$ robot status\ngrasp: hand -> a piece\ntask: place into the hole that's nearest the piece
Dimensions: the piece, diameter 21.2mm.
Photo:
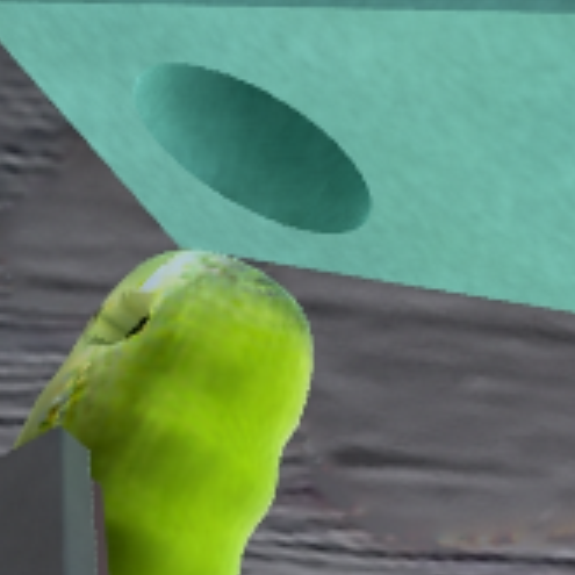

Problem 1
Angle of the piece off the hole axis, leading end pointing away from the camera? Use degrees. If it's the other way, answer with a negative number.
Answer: -0.7
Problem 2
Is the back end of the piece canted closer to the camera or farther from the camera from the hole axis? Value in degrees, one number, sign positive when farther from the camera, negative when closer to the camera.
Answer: +0.7
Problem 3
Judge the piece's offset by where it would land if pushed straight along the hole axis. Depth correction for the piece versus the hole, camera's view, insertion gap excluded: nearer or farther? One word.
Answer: farther
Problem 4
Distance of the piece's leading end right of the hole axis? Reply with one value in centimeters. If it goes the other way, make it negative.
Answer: +0.50
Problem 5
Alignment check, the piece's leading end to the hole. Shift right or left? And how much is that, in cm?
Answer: 0.50 cm left
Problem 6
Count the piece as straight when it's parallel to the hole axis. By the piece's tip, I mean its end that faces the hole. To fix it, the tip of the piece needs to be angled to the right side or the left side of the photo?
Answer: It needs to be angled to the right side.
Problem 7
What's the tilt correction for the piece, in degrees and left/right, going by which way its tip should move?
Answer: 4.9° right
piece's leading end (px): [240, 278]
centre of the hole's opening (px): [249, 151]
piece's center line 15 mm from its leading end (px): [160, 437]
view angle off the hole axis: 65.8 degrees
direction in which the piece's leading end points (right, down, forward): [0.46, -0.85, 0.25]
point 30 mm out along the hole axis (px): [67, 438]
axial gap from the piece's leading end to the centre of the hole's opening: 1.16 cm
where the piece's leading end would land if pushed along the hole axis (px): [309, 167]
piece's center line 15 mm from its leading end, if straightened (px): [147, 428]
